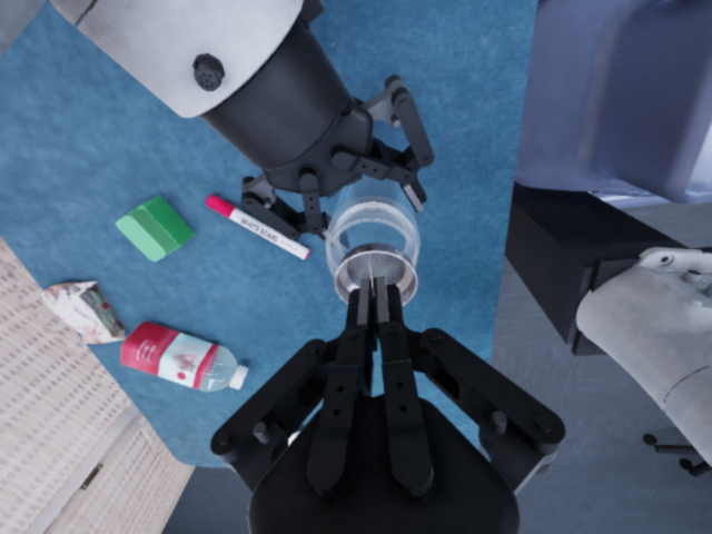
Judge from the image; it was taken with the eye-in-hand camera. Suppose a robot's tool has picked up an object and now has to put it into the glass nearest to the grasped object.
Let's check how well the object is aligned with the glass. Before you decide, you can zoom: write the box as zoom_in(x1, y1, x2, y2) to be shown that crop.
zoom_in(320, 170, 490, 340)
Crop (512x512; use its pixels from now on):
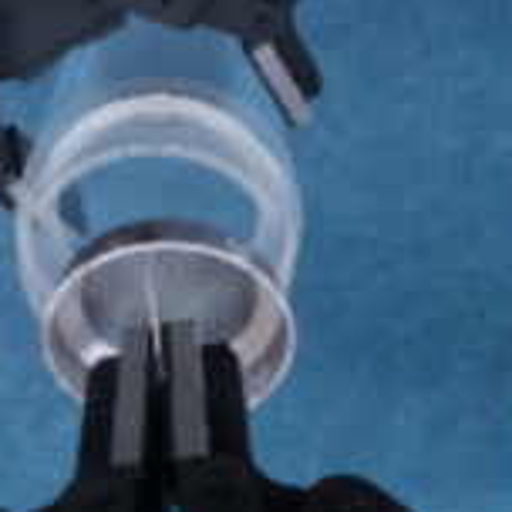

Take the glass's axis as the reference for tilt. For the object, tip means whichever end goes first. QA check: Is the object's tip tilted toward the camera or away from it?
The tip is tilted 8° toward the camera.

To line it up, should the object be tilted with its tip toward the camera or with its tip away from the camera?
Tilt it 8° with its tip away from the camera.

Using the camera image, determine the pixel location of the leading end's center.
(167, 299)

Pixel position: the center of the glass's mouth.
(154, 269)

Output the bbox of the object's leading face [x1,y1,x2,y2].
[69, 218, 267, 370]

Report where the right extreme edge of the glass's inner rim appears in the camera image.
(278, 276)

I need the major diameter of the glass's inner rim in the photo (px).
247 px

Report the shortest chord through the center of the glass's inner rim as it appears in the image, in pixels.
210 px

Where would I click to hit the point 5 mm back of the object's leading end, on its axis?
(167, 314)

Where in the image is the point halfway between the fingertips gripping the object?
(168, 380)

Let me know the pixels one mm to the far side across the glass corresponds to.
3.8

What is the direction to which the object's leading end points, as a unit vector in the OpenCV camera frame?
[0.06, -0.63, 0.78]

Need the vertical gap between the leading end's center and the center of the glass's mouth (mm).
12.4 mm

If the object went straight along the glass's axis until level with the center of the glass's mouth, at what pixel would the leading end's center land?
(168, 270)
